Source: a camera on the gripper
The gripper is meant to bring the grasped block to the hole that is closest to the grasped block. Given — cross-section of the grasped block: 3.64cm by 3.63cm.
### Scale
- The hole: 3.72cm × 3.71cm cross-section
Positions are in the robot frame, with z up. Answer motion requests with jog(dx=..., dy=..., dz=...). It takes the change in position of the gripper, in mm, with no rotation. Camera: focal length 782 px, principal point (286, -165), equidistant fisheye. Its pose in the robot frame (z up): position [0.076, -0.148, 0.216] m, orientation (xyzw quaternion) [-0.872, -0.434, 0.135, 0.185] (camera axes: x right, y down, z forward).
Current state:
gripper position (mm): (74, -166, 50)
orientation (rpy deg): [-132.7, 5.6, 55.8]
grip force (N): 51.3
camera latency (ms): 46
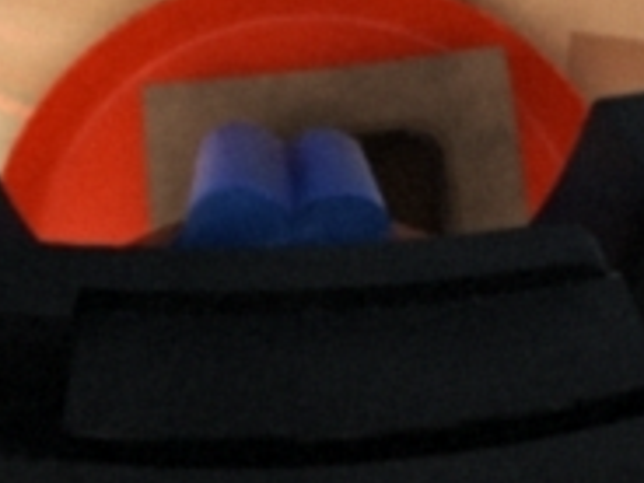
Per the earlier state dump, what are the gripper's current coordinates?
(74, -166, 50)
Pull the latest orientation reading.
[-132.7, 5.6, 55.8]
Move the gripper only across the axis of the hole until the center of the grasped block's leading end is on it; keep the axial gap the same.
jog(dx=14, dy=16, dz=0)
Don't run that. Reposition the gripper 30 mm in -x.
jog(dx=-30, dy=0, dz=0)
